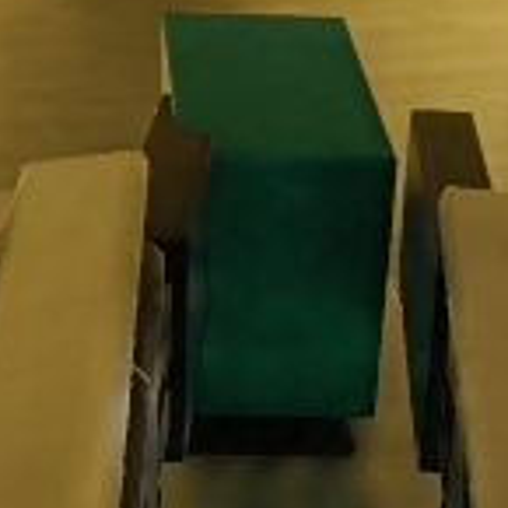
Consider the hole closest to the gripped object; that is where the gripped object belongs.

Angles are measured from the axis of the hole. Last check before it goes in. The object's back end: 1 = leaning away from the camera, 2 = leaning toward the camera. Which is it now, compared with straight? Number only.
2

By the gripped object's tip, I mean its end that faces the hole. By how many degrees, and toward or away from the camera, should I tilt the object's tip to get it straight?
10 degrees, toward the camera.

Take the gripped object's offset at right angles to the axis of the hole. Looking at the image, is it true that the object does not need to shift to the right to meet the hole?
Yes

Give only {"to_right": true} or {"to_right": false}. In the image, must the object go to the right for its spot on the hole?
{"to_right": false}
